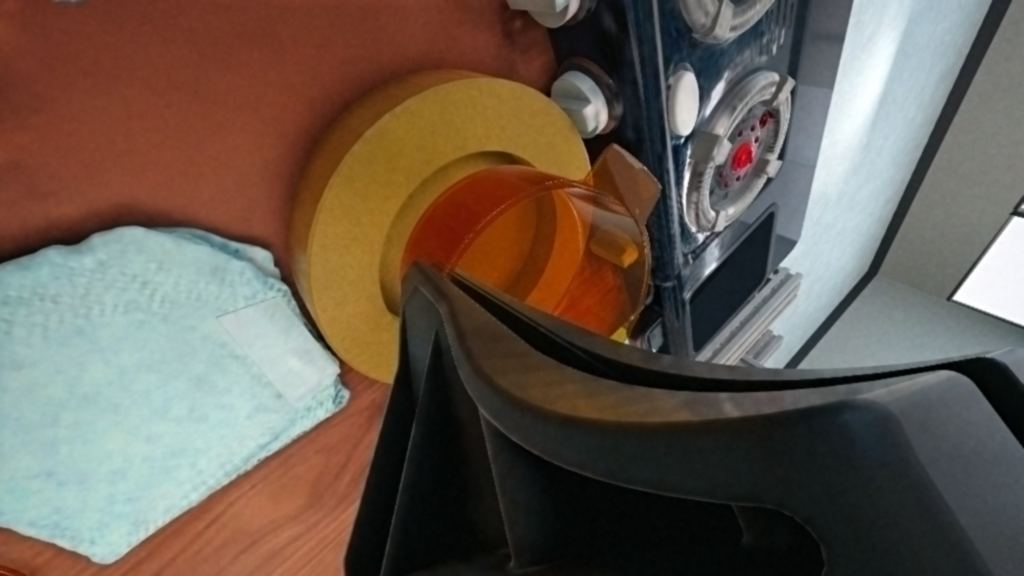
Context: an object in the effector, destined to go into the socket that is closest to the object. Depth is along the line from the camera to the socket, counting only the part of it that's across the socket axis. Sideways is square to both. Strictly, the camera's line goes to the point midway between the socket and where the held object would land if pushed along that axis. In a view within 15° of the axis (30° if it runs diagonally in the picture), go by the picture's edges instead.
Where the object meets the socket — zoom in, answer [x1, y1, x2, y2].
[320, 60, 660, 400]
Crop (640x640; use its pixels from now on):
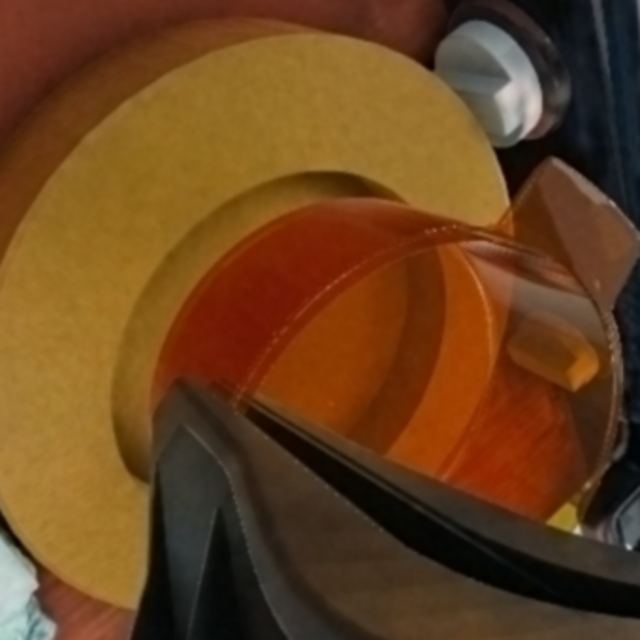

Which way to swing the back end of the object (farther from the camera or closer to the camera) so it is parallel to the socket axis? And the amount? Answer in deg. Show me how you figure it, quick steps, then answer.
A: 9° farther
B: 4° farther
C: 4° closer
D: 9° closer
If it were straight, the object would be seen about 46° from end-on
It's seen about 37° from end-on
Its back end leans 46 - 37 = 9° closer to the camera, so its leading end points farther from the camera
Final answer: A
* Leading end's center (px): x=340, y=395
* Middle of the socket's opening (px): x=300, y=368
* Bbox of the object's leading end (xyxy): [147, 196, 495, 561]
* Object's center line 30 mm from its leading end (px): x=417, y=456
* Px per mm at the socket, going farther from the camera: 3.3
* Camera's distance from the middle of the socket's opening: 17.9 cm
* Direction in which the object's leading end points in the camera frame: [-0.50, -0.41, 0.77]
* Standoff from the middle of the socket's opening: 15.2 mm
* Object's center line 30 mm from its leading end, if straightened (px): x=432, y=465
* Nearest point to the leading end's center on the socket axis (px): x=338, y=398
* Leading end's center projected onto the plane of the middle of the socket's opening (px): x=302, y=366
